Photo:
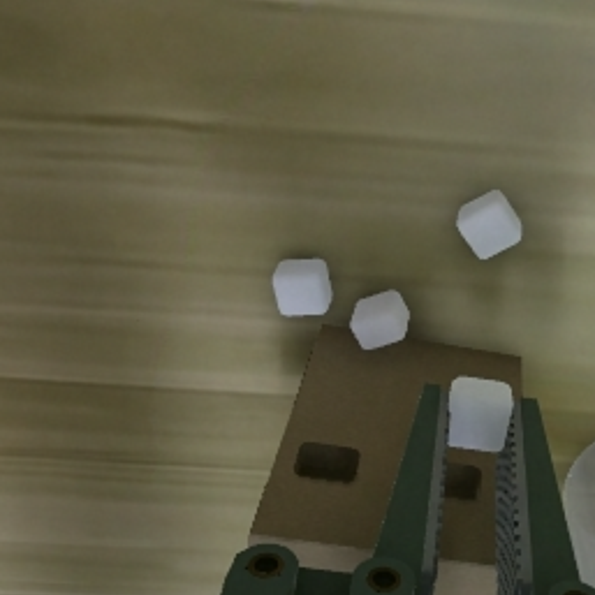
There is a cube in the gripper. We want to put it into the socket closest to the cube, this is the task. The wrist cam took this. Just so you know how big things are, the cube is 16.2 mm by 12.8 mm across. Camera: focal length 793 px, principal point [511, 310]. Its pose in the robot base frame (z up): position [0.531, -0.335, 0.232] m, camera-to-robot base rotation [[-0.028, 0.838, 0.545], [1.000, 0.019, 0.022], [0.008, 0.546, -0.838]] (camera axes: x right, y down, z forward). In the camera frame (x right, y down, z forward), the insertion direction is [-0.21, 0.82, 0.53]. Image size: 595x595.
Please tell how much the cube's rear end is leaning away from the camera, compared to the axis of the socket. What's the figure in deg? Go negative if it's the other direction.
9

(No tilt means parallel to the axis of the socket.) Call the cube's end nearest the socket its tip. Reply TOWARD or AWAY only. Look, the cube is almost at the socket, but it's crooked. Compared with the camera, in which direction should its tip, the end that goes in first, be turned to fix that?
AWAY

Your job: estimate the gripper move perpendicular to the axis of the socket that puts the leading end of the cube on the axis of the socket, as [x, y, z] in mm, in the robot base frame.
[-0.4, -2.3, -6.7]

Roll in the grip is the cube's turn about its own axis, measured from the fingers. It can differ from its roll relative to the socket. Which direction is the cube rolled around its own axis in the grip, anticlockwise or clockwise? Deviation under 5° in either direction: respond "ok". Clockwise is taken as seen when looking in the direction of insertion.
ok

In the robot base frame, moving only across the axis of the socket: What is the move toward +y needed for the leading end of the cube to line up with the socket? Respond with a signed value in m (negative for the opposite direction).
-0.002

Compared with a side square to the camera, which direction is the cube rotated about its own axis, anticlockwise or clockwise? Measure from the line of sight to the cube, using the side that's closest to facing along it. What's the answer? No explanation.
anticlockwise

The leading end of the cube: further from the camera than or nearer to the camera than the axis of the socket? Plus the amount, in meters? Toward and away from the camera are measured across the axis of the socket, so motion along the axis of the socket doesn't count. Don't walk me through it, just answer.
0.006 m nearer

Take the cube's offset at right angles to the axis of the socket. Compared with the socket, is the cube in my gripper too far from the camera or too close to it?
It's too close to the camera.

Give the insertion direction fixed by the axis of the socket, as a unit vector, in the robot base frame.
[0.98, -0.18, 0.00]
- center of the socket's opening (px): [452, 479]
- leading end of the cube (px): [473, 439]
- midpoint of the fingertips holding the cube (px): [474, 434]
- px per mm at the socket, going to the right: 3.5
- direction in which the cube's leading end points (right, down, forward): [-0.18, 0.90, 0.39]
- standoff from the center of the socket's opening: 0.023 m
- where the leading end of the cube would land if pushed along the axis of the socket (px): [458, 498]
